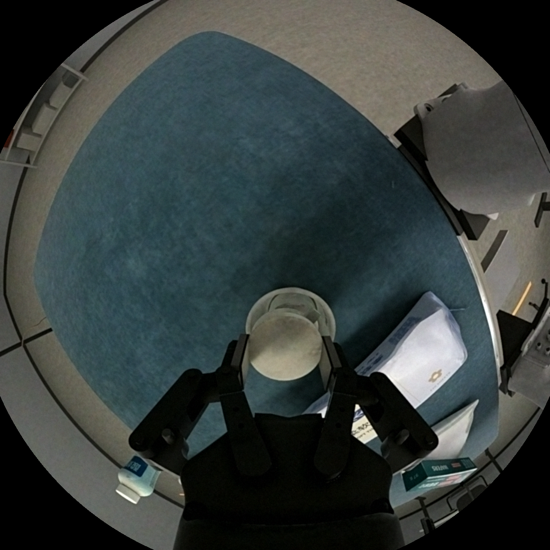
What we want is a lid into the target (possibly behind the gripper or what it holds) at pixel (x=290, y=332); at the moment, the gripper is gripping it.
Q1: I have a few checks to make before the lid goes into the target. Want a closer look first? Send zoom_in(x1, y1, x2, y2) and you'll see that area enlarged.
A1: zoom_in(190, 260, 340, 410)
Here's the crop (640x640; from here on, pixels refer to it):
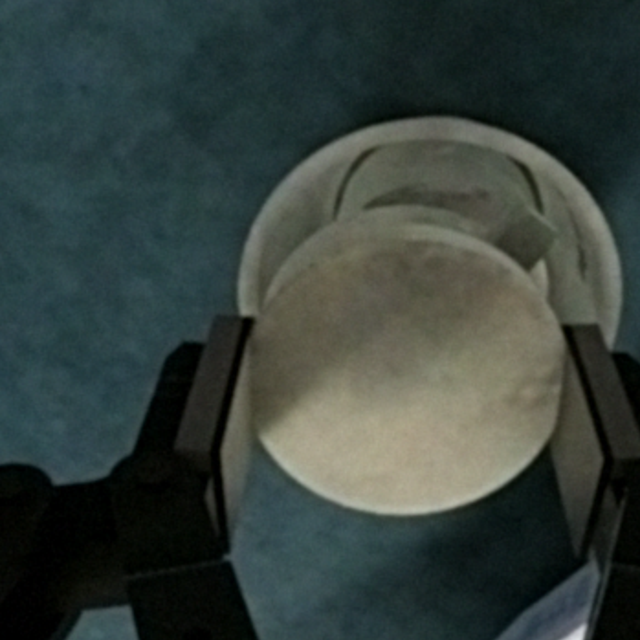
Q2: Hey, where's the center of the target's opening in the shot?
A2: [429, 310]
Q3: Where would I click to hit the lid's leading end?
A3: [403, 339]
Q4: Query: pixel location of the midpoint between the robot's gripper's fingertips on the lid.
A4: [405, 376]
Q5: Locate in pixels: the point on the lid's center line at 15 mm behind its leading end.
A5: [405, 378]
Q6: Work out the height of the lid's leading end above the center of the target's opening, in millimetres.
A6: 5 mm
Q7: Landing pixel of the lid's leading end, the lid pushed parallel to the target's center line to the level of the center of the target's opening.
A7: [404, 328]
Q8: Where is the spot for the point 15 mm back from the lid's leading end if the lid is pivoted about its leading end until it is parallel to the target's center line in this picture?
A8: [399, 378]
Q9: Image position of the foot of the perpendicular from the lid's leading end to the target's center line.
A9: [428, 321]
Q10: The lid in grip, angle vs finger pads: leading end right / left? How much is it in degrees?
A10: 0 deg
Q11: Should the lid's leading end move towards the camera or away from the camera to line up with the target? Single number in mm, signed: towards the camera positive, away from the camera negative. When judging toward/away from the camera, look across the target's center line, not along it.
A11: +4
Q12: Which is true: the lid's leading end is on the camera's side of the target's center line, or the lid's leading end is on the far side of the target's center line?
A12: far side
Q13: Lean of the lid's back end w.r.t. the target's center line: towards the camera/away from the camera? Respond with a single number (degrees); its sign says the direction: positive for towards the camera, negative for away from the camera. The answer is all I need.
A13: 0
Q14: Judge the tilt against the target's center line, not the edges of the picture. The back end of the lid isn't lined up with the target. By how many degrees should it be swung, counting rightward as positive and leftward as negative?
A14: -4°
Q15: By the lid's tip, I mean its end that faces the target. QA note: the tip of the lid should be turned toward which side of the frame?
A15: Right
